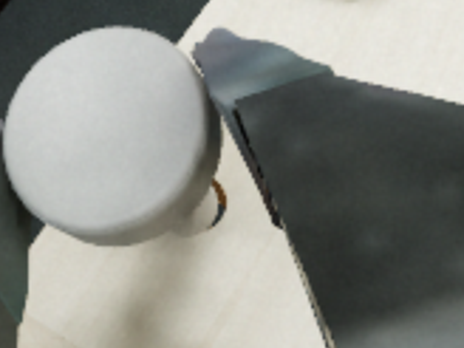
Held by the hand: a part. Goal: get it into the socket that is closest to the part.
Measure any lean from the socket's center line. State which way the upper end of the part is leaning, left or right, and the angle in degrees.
Left, 10 degrees
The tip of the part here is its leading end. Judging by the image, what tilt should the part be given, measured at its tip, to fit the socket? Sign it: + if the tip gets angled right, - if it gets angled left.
-10°
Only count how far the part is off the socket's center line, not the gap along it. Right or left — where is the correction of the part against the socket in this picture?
Right
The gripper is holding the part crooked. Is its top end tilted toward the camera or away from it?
toward
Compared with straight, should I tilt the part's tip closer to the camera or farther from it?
Closer to the camera.
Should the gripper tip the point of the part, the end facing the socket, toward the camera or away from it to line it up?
Toward the camera
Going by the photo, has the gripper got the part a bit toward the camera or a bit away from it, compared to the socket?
A bit toward the camera, 5.7 mm.
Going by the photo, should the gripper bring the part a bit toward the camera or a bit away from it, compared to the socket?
A bit away from the camera, 5.7 mm.
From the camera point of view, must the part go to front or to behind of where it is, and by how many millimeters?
To behind, 5.7 mm
